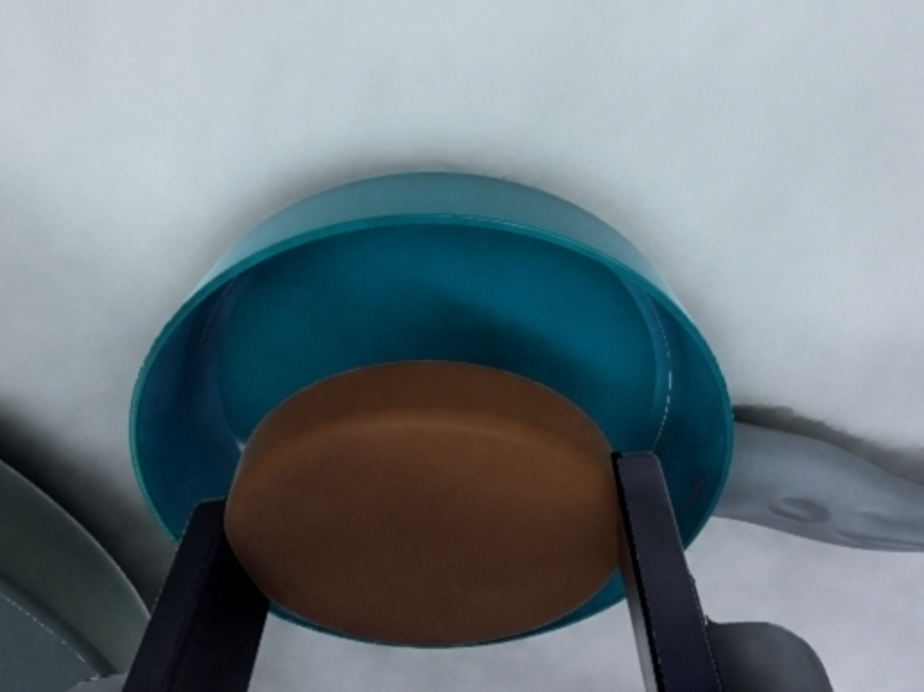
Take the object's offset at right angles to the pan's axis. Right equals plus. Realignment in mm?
1 mm

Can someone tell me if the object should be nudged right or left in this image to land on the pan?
It should be nudged right.

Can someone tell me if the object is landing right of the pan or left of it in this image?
It's landing left of it.

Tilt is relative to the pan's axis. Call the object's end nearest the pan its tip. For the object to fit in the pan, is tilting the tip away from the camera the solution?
Yes

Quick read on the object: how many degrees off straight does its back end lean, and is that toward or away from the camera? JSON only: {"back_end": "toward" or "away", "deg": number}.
{"back_end": "away", "deg": 6}

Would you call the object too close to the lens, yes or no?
Yes

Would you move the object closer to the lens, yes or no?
No

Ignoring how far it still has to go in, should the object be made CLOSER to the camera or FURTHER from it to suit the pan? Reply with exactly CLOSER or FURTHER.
FURTHER
